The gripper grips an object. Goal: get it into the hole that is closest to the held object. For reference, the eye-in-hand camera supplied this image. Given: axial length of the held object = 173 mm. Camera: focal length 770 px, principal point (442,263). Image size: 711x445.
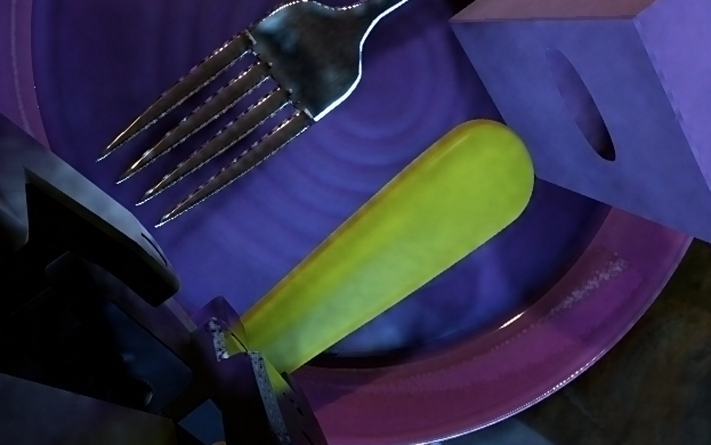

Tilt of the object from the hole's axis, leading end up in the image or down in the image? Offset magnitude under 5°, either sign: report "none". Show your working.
Leading end at (523,144)
50 mm back along its center line: (325,297)
If it were straight, that would be at (324,295)
The difference has a component of 2.4 px down in the image
At about 5.16 px/mm, that's 2.4 / 5.16 = 0.5 mm
Its rear end leans asin(0.5 / 50) = 1° that way, so its leading end points up in the image
=> none
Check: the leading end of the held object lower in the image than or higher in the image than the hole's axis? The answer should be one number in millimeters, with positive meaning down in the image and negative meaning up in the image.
-0.8
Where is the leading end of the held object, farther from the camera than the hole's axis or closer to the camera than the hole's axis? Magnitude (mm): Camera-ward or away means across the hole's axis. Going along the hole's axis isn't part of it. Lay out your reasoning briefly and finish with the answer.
Leading end at (523,144), hole at (581,106)
Gap along the axis ≈ 13.7 mm
Pushed straight in, it lands at (576,105)
Its miss has a component of 3.5 px farther from the camera
Scale that way ≈ 1.89 px/mm
Offset = 3.5 / 1.89 = 1.9 mm
=> Farther, 1.9 mm
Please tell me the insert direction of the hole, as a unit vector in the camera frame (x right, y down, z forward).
[0.79, -0.60, 0.12]
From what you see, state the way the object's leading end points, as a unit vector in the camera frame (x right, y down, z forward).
[0.78, -0.61, 0.11]
